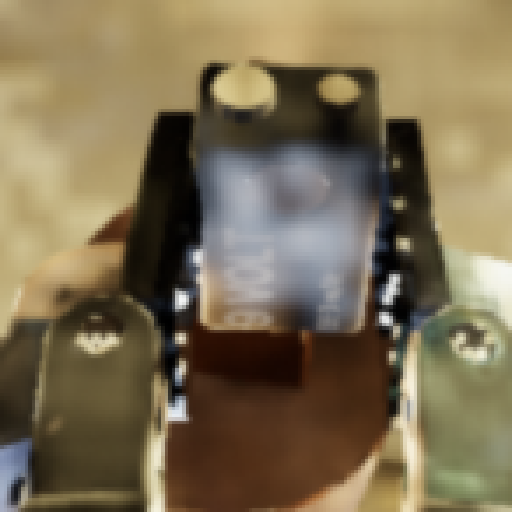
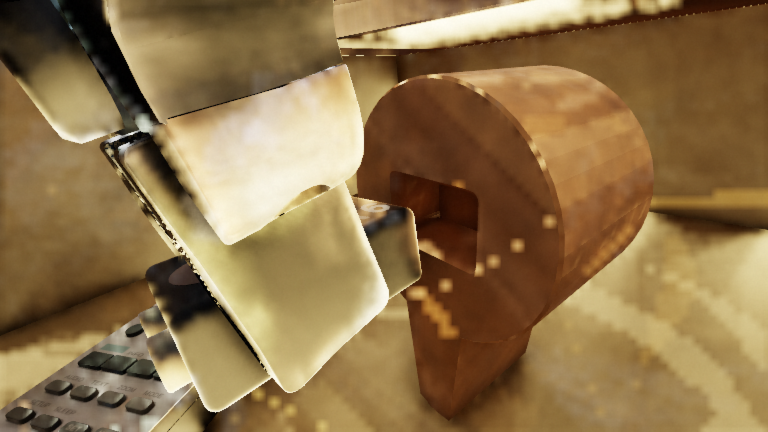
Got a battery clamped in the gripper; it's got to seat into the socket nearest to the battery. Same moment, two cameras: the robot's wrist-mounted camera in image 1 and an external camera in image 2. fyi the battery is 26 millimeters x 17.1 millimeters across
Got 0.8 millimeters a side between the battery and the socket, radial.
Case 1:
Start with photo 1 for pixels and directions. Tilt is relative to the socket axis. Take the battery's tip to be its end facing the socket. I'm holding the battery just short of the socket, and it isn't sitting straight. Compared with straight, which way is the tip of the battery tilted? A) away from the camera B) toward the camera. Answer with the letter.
B
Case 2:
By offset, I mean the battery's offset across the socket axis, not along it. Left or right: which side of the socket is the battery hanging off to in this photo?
right
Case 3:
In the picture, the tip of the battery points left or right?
right
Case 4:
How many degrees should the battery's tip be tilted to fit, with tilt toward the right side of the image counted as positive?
-5°
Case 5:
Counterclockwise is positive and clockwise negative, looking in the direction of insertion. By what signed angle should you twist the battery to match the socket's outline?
-5°
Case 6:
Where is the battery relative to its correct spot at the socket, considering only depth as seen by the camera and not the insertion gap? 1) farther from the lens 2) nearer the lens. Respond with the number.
1
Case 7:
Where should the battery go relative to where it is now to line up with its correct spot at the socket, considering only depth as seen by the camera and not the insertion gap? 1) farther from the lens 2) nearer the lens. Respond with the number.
2
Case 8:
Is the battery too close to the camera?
No.
